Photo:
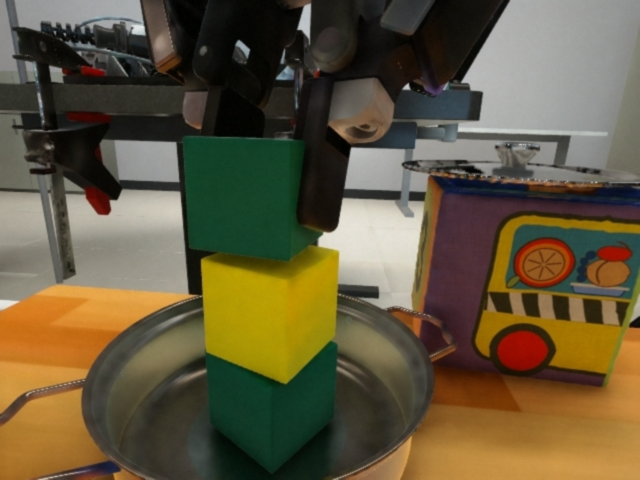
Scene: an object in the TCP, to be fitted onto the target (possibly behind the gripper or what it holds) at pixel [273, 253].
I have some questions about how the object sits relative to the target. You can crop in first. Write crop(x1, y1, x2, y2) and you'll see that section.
crop(110, 70, 390, 350)
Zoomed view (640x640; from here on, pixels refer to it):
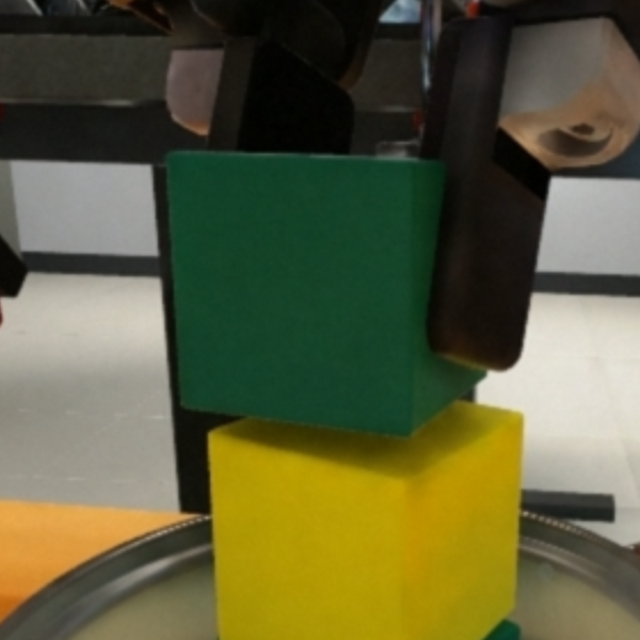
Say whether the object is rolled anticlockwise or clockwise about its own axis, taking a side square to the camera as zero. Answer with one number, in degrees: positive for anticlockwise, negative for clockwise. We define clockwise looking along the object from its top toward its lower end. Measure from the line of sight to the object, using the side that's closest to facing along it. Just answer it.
-26
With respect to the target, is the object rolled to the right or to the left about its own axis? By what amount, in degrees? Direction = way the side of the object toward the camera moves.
11 degrees right
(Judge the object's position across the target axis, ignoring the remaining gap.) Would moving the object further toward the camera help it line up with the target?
Yes
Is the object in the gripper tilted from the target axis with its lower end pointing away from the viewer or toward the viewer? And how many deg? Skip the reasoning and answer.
1 degree toward
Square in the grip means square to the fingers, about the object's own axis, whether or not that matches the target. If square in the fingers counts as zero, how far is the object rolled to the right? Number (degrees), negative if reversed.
11
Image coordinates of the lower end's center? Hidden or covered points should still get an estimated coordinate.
(346, 392)
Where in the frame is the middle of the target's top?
(373, 420)
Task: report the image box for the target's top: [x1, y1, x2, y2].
[203, 377, 527, 481]
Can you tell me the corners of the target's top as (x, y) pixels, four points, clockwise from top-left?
(203, 430), (351, 377), (527, 411), (406, 481)
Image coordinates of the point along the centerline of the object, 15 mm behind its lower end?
(345, 275)
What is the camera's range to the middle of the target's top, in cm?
11.0 cm
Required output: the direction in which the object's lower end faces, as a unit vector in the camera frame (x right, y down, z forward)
[-0.03, 0.96, 0.26]
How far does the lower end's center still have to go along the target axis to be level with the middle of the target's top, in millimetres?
3 mm
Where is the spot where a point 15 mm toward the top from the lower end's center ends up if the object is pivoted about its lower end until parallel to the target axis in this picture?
(345, 275)
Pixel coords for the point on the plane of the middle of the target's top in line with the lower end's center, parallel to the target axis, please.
(347, 415)
